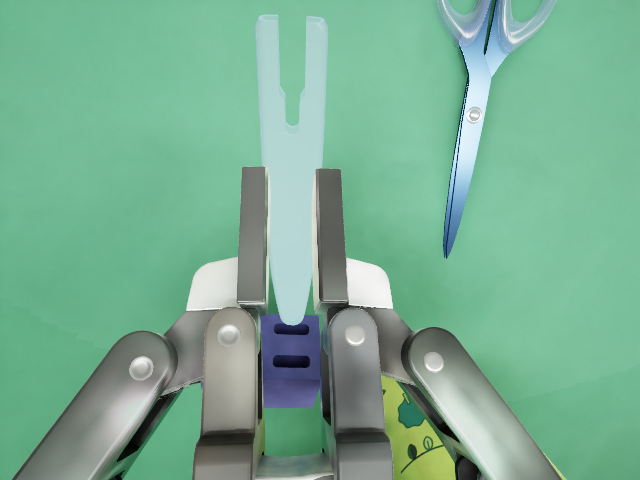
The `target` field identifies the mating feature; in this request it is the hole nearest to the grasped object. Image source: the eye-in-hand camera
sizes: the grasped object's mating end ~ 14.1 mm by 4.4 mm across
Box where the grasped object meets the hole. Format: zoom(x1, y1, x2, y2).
zoom(240, 230, 350, 340)
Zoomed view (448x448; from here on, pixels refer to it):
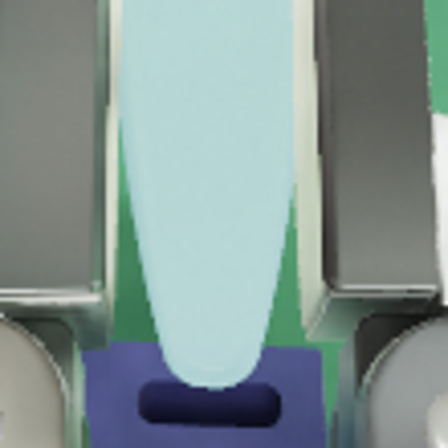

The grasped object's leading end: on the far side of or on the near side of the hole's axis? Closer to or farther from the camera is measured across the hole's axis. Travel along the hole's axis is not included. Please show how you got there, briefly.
Leading end at (211, 380), hole at (210, 404)
Gap along the axis ≈ 0.6 mm
Pushed straight in, it lands at (211, 383)
Its miss has a component of 20.2 px to the far side
Scale that way ≈ 8.63 px/mm
Offset = 20.2 / 8.63 = 2.3 mm
Answer: far side

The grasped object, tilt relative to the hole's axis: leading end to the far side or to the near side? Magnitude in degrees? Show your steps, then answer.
If it were straight, the grasped object would be seen about 31° from end-on
It's seen about 35° from end-on
Its tail end leans 35 - 31 = 4° to the far side, so its leading end points to the near side
Answer: near side, 4°

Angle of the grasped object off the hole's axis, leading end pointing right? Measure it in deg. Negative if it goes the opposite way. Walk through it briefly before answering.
Leading end at (211, 380)
30 mm back along its center line: (212, 183)
If it were straight, that would be at (243, 205)
The difference has a component of 35.4 px left
At about 11.19 px/mm, that's 35.4 / 11.19 = 3.2 mm
Its tail end leans asin(3.2 / 30) = 6° that way, so its leading end points right
Answer: 6

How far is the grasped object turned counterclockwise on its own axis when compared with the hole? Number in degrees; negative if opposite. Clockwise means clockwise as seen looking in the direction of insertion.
-3
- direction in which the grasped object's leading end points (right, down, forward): [-0.05, 0.74, 0.67]
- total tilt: 7°
